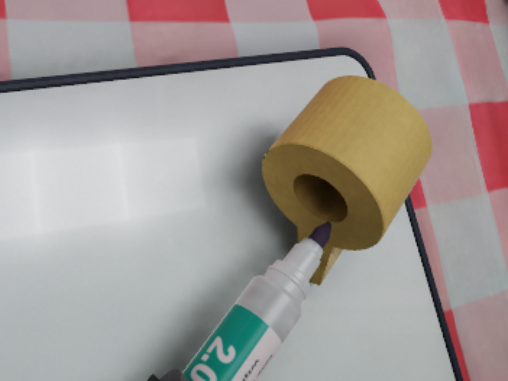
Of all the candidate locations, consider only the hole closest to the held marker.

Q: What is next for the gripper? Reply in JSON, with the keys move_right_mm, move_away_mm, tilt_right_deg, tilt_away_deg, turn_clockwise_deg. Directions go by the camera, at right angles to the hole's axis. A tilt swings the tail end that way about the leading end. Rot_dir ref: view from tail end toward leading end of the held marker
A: {"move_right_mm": -6.4, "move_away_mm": -3.5, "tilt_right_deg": 1, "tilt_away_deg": -9, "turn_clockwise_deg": 0}

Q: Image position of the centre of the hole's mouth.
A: [319, 198]

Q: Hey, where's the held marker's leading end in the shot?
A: [329, 222]

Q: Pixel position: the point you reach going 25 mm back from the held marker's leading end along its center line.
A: [280, 291]

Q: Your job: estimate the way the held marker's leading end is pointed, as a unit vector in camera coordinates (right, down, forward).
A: [0.59, -0.62, 0.51]

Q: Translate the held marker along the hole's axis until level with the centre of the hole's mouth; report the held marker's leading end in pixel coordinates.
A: [333, 217]

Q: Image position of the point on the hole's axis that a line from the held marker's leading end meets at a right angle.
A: [315, 204]

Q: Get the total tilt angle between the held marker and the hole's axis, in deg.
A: 9°
